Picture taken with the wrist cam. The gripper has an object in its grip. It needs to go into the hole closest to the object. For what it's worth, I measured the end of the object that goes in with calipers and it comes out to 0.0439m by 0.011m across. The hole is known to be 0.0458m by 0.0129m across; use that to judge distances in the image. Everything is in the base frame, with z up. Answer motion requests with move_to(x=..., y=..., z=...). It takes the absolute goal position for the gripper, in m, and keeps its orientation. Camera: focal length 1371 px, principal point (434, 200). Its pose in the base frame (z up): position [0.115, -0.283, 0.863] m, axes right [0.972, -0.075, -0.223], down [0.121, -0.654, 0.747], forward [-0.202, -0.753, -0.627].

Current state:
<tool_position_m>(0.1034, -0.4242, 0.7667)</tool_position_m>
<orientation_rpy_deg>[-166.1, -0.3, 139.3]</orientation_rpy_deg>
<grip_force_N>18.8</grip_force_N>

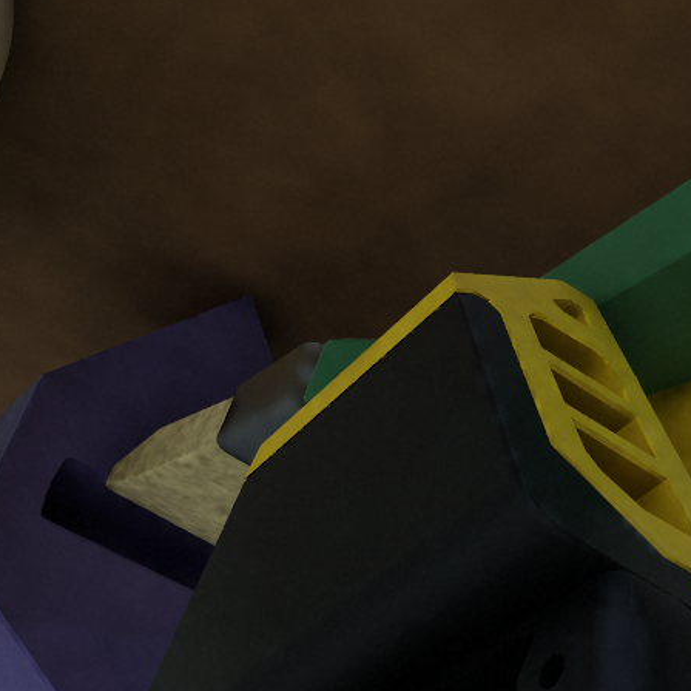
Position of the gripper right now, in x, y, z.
(0.1034, -0.4242, 0.7667)
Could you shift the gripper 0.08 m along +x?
move_to(x=0.1834, y=-0.4242, z=0.7667)
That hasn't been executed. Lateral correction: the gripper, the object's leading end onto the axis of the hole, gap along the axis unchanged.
move_to(x=0.0975, y=-0.4194, z=0.7713)
